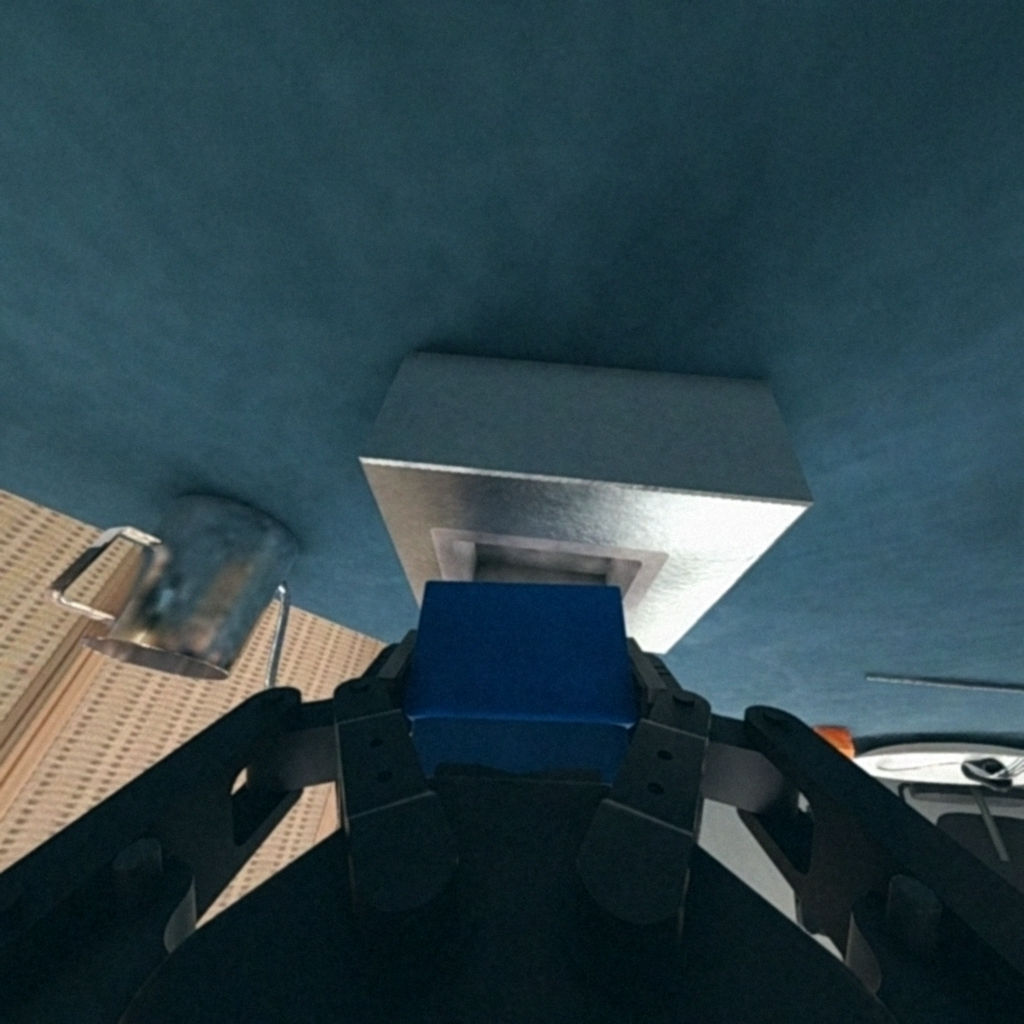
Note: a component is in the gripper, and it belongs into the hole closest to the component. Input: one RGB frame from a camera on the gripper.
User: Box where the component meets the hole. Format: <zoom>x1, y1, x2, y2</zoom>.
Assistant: <zoom>360, 450, 770, 860</zoom>
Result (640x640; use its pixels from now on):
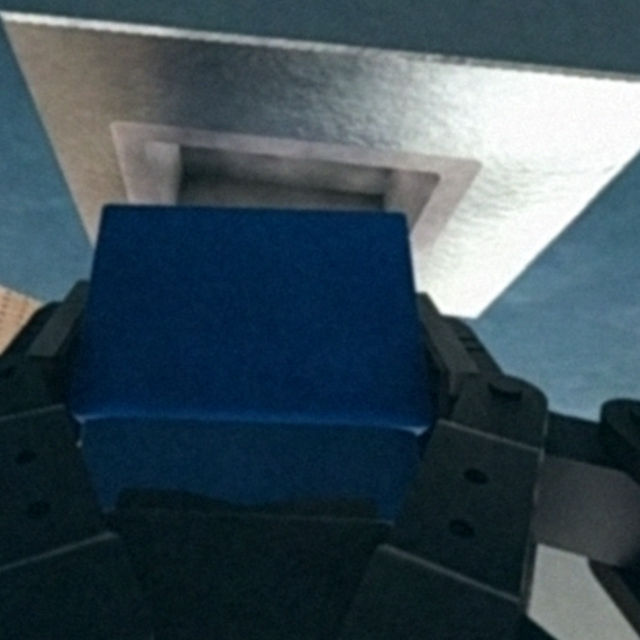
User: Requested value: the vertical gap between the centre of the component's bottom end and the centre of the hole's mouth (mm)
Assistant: 11.7
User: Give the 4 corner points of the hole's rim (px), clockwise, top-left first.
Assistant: (143, 140), (443, 173), (383, 283), (165, 256)
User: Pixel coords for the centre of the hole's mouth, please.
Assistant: (281, 222)
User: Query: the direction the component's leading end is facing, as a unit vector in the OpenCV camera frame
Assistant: [0.03, -0.81, 0.58]
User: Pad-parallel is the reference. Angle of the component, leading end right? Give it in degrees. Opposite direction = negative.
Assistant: 0
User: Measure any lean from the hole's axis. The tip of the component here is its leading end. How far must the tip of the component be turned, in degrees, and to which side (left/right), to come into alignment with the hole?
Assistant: 5 degrees, right
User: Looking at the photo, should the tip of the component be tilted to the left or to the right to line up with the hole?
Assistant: To the right.
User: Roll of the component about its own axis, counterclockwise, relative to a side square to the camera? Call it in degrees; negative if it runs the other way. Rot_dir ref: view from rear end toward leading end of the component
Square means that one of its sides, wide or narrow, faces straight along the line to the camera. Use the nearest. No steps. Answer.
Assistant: 0
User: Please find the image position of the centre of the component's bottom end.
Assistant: (251, 264)
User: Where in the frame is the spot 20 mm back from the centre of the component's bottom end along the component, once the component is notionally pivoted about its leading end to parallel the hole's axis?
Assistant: (242, 349)
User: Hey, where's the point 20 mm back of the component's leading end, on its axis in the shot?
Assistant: (249, 350)
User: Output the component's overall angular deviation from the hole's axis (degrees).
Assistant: 5
